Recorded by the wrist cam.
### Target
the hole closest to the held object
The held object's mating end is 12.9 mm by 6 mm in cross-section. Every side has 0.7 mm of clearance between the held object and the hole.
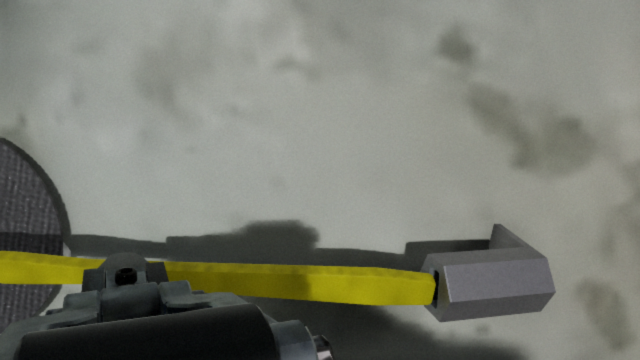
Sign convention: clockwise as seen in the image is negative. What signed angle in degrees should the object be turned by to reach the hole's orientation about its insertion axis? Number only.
13

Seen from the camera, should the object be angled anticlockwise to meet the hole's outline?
Yes

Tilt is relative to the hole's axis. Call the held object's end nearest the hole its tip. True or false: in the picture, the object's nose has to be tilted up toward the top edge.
True

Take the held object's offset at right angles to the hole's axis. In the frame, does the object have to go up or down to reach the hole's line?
It has to go up in the frame.

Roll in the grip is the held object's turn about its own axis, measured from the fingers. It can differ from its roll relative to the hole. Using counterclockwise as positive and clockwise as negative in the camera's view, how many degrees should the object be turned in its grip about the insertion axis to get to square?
+10°

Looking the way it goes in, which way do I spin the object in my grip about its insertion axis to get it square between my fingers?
Counterclockwise

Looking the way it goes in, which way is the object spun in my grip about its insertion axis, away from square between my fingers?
Clockwise

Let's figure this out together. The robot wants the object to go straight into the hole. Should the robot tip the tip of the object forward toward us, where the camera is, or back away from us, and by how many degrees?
Back away from us, 8 degrees.

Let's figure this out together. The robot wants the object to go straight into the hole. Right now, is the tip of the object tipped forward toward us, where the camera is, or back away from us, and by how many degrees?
Forward toward us, 8 degrees.

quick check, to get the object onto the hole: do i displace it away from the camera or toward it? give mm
away from the camera, 3.4 mm

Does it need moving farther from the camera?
Yes.
